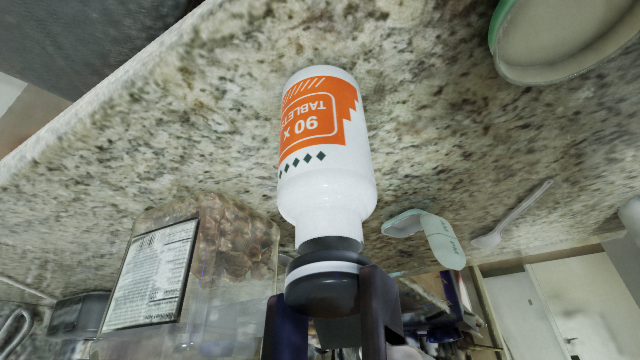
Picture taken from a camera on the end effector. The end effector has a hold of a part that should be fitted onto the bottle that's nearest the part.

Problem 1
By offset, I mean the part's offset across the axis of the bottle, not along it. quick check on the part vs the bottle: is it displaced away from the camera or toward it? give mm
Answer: away from the camera, 4 mm

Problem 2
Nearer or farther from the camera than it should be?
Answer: farther

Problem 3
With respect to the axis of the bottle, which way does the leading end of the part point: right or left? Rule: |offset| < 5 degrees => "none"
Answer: none

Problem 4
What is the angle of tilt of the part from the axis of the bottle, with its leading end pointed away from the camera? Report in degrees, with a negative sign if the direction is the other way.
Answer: 10

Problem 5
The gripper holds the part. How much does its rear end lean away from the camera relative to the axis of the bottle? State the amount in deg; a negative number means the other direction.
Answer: -10
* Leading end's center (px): [330, 271]
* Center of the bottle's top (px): [329, 248]
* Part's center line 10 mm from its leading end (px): [331, 293]
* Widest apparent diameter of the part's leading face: 89 px
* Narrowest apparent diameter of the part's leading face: 42 px
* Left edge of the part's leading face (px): [286, 273]
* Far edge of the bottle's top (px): [330, 259]
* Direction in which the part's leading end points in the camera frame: [-0.02, -0.72, 0.69]
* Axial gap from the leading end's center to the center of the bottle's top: 9 mm
